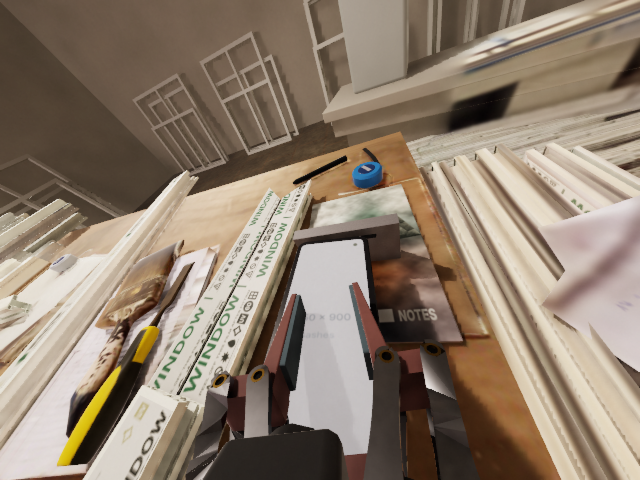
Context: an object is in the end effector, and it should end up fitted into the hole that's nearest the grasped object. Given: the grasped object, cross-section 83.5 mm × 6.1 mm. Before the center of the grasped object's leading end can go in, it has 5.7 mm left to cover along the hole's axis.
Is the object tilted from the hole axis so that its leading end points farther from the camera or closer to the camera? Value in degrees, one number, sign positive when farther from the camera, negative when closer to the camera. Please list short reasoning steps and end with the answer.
If it were straight, the object would be seen about 50° from end-on
It's seen about 40° from end-on
Its tail end leans 50 - 40 = 10° closer to the camera, so its leading end points farther from the camera
Answer: 10
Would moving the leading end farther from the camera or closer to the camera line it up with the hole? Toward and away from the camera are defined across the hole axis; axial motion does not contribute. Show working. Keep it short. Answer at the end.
Leading end at x=332, y=240, hole at x=341, y=240
Gap along the axis ≈ 5.7 mm
Pushed straight in, it lands at x=332, y=236
Its miss has a component of 3.2 px closer to the camera
Scale that way ≈ 0.52 px/mm
Offset = 3.2 / 0.52 = 6.2 mm
Answer: Farther
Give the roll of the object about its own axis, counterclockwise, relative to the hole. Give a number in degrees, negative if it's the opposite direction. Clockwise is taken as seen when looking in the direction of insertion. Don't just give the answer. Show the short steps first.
Across its leading end, its midline runs from x=304, y=243 to x=361, y=237
Matched to the hole, that would run from x=305, y=245 to x=361, y=235
So it's rolled about 5° clockwise
Answer: -5
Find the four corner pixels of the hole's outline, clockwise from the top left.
x=309, y=243, x=376, y=233, x=376, y=237, x=311, y=246
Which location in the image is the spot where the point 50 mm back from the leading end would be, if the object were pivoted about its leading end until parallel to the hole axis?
x=329, y=277
